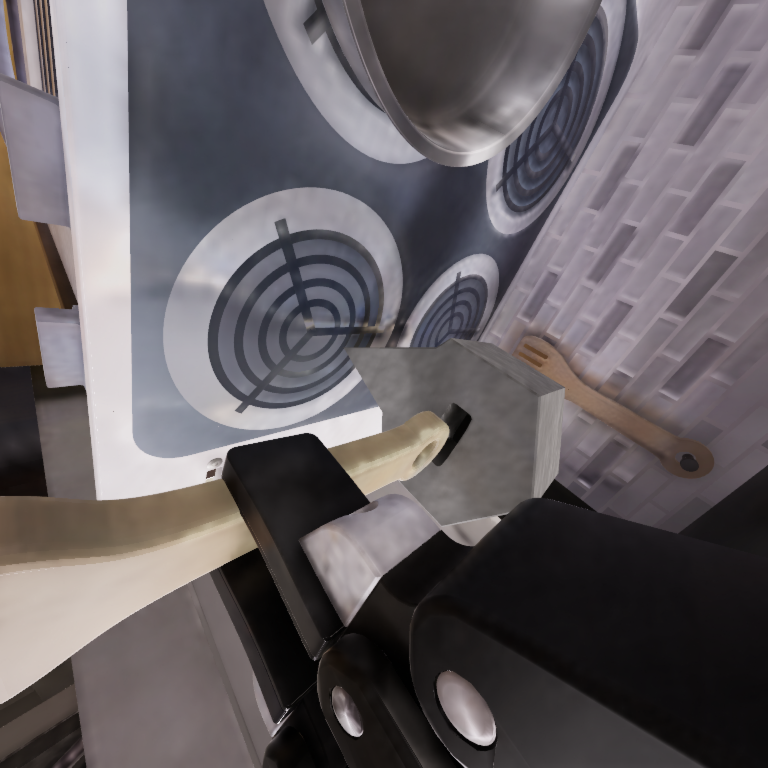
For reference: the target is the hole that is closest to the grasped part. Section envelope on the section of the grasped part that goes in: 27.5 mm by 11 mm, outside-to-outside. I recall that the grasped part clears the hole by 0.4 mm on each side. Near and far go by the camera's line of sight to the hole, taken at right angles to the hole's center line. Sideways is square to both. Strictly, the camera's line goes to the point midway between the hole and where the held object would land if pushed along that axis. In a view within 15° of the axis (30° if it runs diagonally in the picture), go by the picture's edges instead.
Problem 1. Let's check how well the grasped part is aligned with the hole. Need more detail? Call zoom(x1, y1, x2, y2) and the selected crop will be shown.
zoom(300, 340, 480, 520)
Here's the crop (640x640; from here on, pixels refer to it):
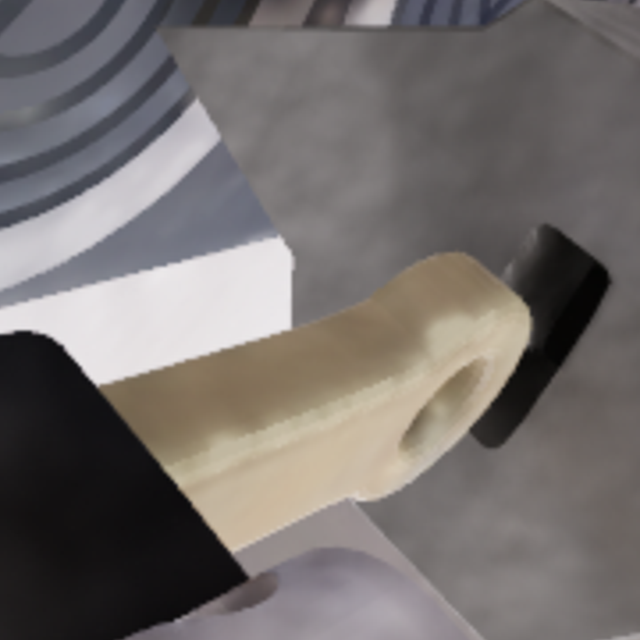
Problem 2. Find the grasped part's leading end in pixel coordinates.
[479, 351]
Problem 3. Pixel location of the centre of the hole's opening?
[517, 339]
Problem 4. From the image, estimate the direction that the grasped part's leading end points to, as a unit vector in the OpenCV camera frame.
[0.65, -0.05, 0.76]
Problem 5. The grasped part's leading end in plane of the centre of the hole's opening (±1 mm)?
no
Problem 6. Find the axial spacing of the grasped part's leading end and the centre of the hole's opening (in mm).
5.3
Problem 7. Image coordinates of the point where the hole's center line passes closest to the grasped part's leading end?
[496, 347]
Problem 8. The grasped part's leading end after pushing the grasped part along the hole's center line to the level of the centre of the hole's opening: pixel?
[501, 343]
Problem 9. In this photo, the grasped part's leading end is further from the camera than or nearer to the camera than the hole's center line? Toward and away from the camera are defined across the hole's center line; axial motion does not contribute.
further
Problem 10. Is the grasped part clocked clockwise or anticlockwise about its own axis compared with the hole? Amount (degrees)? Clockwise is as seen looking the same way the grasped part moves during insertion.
1 deg clockwise
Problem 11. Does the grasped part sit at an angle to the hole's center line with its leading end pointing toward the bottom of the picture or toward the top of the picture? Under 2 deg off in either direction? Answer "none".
none
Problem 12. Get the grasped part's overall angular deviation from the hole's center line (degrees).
1
